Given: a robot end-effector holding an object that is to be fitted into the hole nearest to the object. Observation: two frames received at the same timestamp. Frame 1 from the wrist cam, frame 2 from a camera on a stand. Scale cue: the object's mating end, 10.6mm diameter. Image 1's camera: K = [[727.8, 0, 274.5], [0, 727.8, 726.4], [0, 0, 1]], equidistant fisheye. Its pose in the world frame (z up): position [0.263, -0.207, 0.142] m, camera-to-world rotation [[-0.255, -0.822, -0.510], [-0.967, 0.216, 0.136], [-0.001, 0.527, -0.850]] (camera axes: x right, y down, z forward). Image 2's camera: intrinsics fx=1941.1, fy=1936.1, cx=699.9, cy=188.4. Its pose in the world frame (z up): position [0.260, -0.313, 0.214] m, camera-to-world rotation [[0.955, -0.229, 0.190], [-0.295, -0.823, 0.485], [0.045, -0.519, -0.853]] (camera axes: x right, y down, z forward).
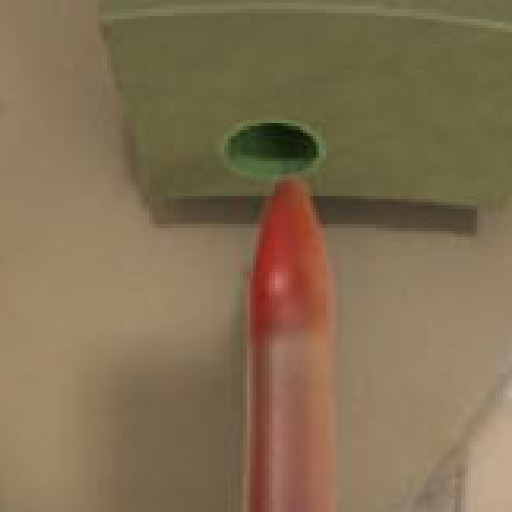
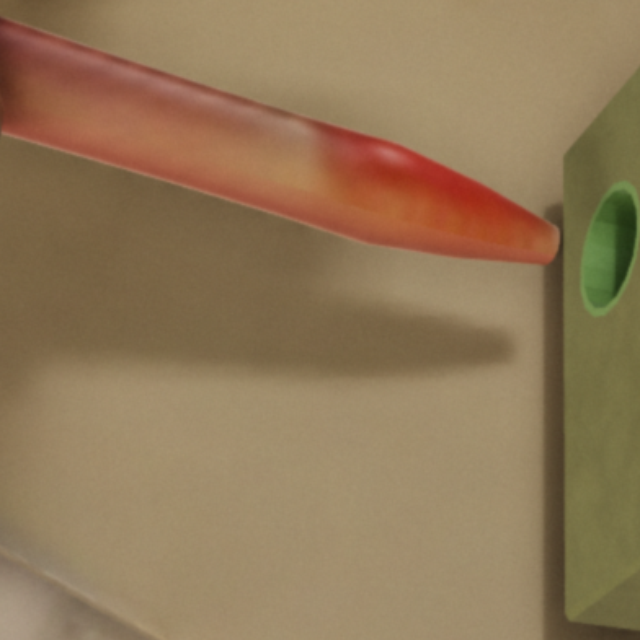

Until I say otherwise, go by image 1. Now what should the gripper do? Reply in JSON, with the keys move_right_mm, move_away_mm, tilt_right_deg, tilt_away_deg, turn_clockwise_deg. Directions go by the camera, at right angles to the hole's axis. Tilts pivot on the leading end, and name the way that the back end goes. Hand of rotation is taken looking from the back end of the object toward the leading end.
{"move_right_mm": -2.4, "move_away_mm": 1.7, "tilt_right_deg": 0, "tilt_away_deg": 8, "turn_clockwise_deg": 0}

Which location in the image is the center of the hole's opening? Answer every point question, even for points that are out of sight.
(272, 150)

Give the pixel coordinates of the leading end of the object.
(289, 185)

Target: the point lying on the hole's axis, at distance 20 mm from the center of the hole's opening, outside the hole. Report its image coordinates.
(271, 261)

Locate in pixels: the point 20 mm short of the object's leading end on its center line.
(289, 295)

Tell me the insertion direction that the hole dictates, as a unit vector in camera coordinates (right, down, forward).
[0.00, -0.99, -0.11]

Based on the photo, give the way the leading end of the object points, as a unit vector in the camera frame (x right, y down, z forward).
[0.01, -1.00, 0.02]

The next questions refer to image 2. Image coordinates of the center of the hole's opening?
(609, 248)

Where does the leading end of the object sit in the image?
(549, 245)

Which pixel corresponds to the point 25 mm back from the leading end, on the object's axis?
(333, 178)

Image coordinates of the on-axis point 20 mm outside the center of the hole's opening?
(436, 209)

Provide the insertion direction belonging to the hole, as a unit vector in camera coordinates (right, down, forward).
[0.88, 0.21, 0.42]

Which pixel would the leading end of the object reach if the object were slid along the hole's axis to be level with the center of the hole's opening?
(617, 260)

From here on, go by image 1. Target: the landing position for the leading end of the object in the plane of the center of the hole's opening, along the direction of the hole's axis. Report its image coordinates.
(289, 143)

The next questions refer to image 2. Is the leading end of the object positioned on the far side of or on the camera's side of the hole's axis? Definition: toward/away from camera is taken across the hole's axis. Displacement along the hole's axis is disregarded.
Camera's side

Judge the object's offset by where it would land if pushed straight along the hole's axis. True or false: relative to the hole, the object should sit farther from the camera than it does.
True
